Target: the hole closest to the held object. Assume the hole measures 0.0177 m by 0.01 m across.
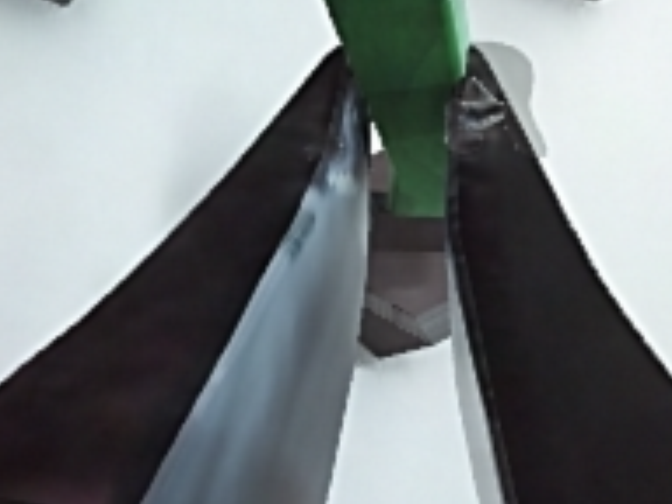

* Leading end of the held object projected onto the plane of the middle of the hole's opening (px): (465, 245)
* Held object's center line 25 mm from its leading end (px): (433, 130)
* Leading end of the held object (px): (450, 189)

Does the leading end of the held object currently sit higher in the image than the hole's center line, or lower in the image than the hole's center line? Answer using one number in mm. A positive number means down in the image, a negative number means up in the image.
3.5

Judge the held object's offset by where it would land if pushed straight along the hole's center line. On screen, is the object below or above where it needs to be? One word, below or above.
below
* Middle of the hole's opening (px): (417, 221)
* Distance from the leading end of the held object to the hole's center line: 8.4 mm
